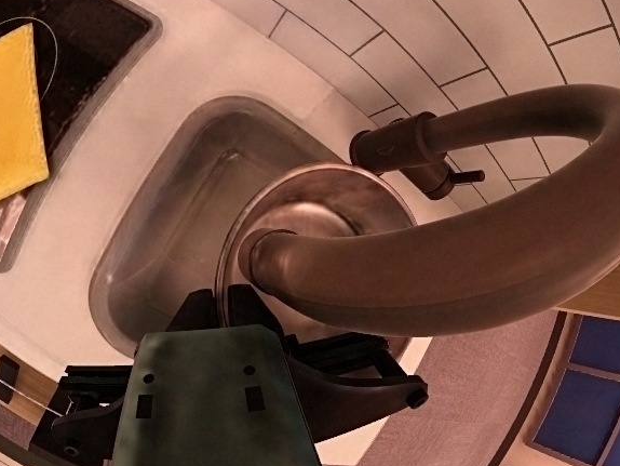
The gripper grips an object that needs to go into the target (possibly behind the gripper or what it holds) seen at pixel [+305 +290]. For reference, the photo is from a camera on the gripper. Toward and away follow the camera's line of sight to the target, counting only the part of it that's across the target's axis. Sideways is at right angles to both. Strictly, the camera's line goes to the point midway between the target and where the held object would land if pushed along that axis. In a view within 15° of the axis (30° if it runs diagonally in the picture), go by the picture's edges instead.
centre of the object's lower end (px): (298, 277)
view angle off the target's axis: 29°
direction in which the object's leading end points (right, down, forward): [-0.38, 0.09, 0.92]
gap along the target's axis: 12 mm
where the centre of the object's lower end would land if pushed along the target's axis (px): (290, 274)
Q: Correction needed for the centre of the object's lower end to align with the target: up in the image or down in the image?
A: down
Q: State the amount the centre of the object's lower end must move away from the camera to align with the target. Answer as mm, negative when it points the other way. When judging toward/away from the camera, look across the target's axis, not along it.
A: 15
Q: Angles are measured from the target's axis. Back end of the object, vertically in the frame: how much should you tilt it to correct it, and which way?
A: 3°, down
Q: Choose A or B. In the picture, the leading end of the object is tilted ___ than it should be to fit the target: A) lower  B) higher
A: A
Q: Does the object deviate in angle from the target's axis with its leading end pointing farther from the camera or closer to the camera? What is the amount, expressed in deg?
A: farther, 2°
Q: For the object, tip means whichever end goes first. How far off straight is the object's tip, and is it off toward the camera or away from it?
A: 2°, away from the camera
